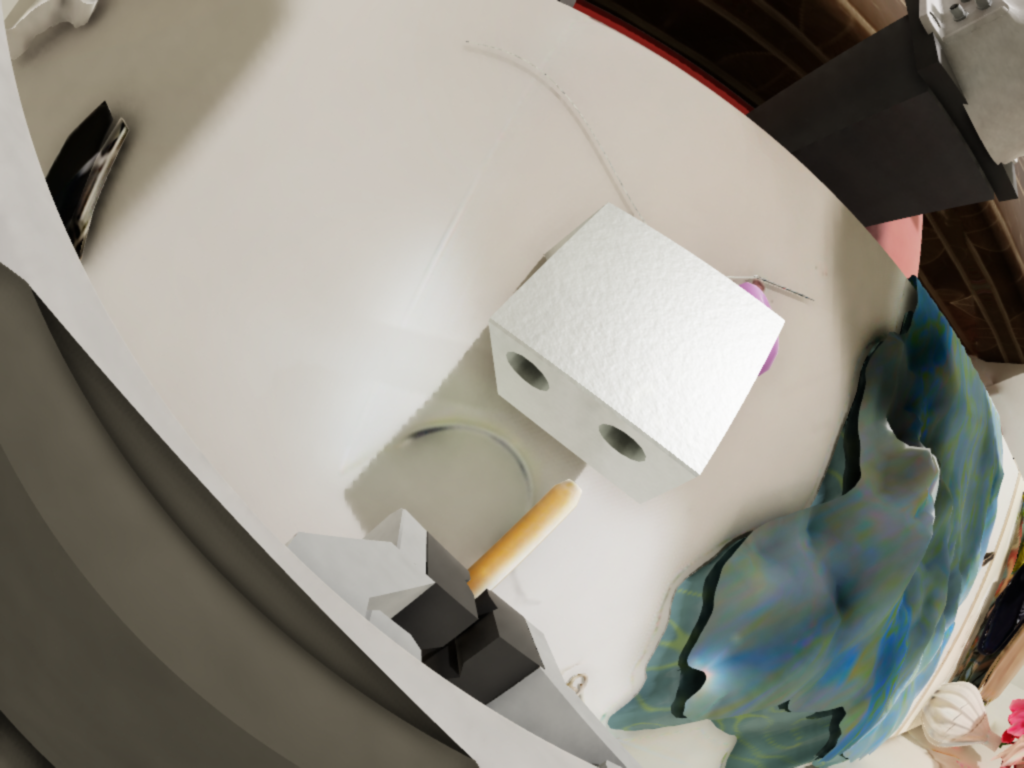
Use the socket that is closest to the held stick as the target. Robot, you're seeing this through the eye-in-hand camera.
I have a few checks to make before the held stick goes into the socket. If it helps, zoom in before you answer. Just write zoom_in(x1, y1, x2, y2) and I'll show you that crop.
zoom_in(370, 360, 660, 650)
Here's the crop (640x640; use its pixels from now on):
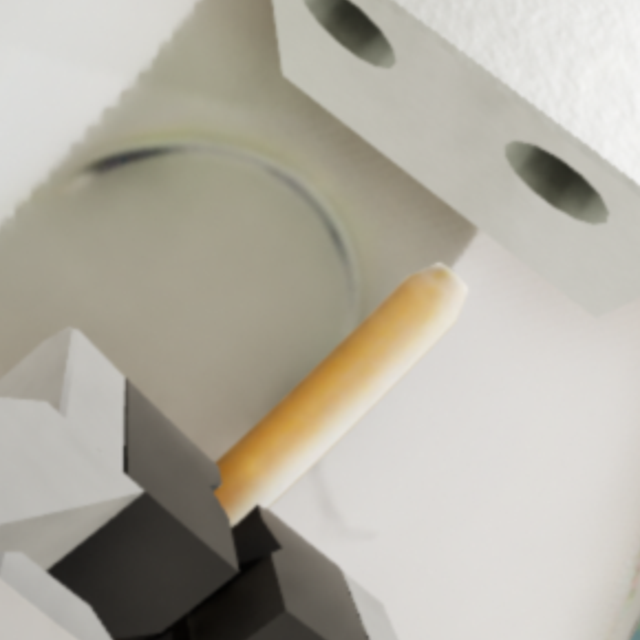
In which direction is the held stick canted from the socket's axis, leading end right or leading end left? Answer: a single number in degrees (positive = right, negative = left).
+5
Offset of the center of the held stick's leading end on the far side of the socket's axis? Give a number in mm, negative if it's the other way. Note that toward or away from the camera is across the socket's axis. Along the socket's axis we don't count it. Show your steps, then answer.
Leading end at (453, 277), socket at (555, 183)
Gap along the axis ≈ 10.3 mm
Pushed straight in, it lands at (532, 175)
Its miss has a component of 8.1 px farther from the camera
Scale that way ≈ 4.18 px/mm
Offset = 8.1 / 4.18 = 1.9 mm
=> +1.9
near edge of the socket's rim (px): (570, 165)
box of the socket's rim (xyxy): [504, 141, 608, 223]
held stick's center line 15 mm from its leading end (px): (313, 417)
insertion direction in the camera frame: [0.64, -0.71, 0.28]
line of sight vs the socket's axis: 71°
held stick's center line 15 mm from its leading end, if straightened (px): (326, 430)
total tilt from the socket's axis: 5°
